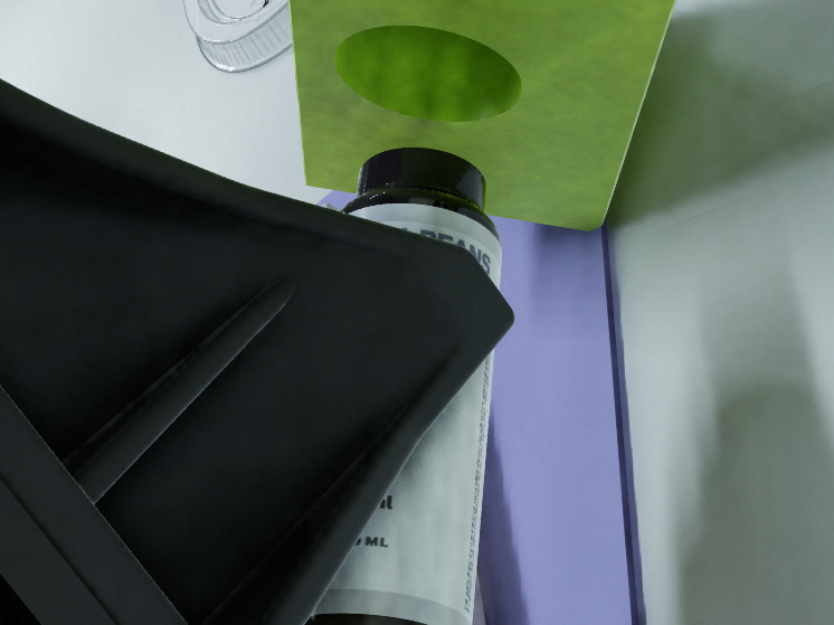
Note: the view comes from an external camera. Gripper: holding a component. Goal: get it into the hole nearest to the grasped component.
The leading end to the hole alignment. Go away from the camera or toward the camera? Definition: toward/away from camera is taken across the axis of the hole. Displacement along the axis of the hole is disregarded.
toward

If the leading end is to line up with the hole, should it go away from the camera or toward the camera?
toward

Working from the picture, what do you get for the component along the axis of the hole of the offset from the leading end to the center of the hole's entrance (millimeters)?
16.6 mm

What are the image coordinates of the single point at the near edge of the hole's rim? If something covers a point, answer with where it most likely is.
[436, 28]

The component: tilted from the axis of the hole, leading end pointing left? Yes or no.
yes

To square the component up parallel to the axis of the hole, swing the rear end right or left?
left

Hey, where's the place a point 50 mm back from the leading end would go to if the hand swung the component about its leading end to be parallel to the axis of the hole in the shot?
[359, 527]

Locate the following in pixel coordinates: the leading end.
[422, 182]

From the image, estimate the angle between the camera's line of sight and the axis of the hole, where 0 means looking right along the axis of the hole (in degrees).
61°

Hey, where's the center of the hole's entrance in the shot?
[428, 76]

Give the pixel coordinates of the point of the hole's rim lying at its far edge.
[420, 118]

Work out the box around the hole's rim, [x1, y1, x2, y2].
[334, 25, 522, 121]

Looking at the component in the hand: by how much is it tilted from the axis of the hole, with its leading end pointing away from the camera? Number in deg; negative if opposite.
7

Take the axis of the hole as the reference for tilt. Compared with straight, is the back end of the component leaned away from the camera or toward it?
Toward the camera
